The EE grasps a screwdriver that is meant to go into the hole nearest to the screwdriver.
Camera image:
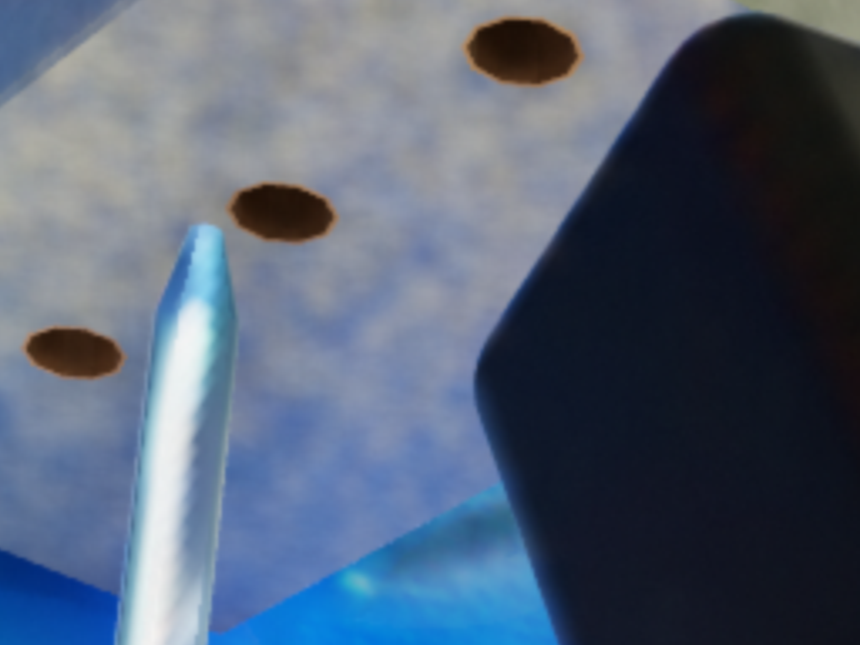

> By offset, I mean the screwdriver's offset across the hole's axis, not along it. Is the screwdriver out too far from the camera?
No

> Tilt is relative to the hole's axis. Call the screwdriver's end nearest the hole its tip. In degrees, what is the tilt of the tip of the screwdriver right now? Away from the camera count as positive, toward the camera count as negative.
-10°

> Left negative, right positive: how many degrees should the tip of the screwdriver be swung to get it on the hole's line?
-3°

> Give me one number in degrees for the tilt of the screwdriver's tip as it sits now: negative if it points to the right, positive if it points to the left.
-3°

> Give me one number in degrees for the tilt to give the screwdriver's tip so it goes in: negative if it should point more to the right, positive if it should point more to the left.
+3°

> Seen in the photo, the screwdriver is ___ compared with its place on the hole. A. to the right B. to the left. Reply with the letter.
B

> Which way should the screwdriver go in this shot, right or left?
It should go right.
